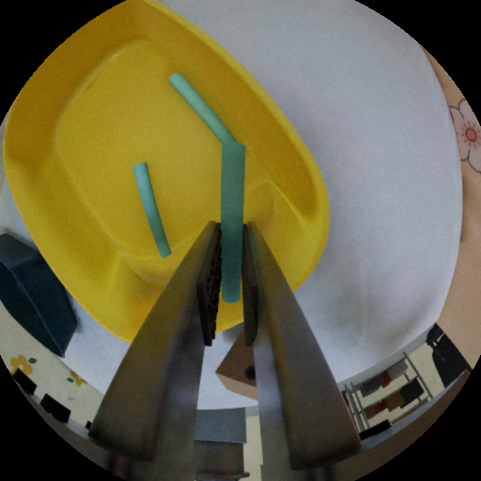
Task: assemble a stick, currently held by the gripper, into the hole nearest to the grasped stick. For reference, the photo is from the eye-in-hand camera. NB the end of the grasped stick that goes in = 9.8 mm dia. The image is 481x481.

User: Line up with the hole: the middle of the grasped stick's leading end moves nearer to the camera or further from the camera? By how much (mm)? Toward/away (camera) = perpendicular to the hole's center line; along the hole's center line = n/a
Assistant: nearer, 4.7 mm
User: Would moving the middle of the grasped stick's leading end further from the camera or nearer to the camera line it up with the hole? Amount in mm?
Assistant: nearer, 4.7 mm
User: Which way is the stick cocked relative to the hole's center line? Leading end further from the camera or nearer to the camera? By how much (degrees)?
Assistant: nearer, 9°
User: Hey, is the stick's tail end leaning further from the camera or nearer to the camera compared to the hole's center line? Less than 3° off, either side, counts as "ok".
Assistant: further
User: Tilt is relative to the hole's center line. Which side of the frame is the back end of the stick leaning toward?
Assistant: Right
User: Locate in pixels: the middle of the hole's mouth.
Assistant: (253, 372)
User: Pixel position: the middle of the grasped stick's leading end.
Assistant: (231, 299)
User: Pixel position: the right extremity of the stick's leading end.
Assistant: (240, 298)
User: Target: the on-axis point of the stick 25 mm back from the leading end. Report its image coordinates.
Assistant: (231, 250)
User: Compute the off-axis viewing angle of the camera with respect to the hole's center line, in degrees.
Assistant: 28°
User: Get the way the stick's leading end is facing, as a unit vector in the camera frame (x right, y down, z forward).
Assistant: [-0.02, 0.98, 0.18]
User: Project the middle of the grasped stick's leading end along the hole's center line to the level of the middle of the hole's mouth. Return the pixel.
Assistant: (252, 367)
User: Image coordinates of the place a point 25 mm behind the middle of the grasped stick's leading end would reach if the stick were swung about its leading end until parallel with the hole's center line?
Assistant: (218, 255)
